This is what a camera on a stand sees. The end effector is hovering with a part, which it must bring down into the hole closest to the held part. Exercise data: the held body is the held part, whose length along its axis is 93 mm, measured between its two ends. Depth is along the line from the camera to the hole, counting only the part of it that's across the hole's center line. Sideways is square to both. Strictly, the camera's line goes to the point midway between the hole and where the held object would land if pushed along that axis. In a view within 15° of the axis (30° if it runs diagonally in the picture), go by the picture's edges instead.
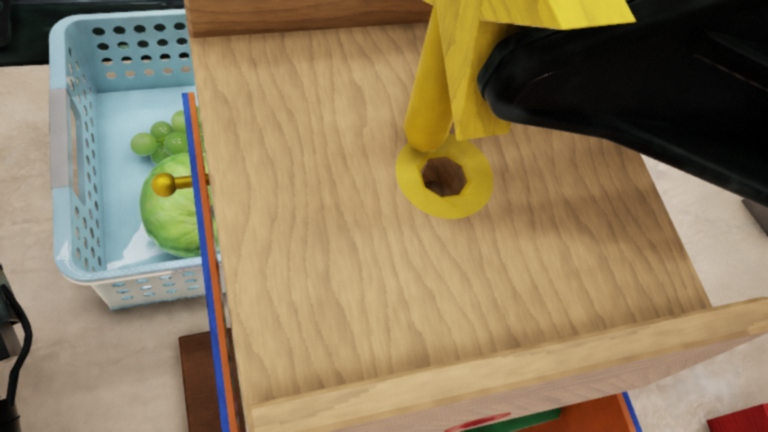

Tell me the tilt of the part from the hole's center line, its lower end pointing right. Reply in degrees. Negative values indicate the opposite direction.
+3
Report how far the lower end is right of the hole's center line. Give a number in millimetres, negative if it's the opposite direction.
-8.2
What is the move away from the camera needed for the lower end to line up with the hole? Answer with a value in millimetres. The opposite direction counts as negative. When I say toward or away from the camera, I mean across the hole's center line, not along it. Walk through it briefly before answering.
Lower end at (423, 138), hole at (445, 174)
Gap along the axis ≈ 2.9 mm
Pushed straight in, it lands at (420, 145)
Its miss has a component of 16.6 px away from the camera
Scale that way ≈ 3.42 px/mm
Offset = 16.6 / 3.42 = 4.9 mm
Answer: -4.9
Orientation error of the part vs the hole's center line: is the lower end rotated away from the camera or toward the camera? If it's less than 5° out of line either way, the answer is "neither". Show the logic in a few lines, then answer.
Lower end at (423, 138)
30 mm back along its center line: (450, 47)
If it were straight, that would be at (456, 54)
The difference has a component of 4.6 px away from the camera
At about 3.73 px/mm, that's 4.6 / 3.73 = 1.2 mm
Its upper end leans asin(1.2 / 30) = 2° that way, so its lower end points toward the camera
Answer: neither
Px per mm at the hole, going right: 4.2
